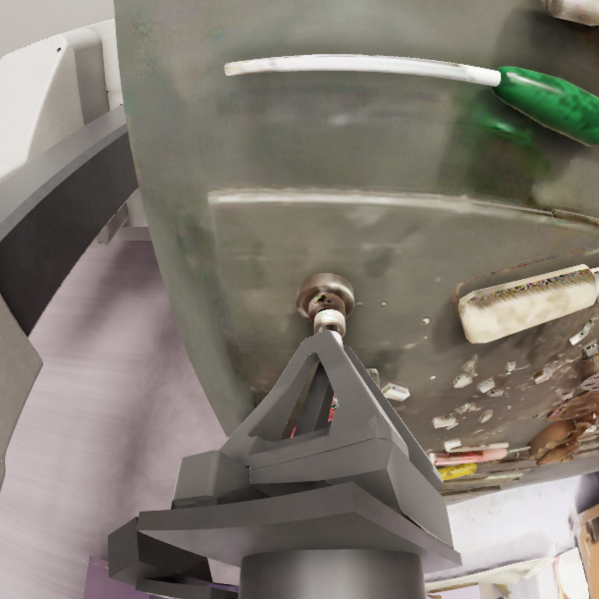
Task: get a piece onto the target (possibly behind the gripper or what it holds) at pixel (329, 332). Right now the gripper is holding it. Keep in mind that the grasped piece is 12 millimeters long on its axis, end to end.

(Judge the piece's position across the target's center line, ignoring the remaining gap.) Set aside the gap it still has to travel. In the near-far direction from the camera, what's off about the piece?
It's too near the camera.

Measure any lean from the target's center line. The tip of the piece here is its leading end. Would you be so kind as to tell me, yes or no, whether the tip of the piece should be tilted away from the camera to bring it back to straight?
No
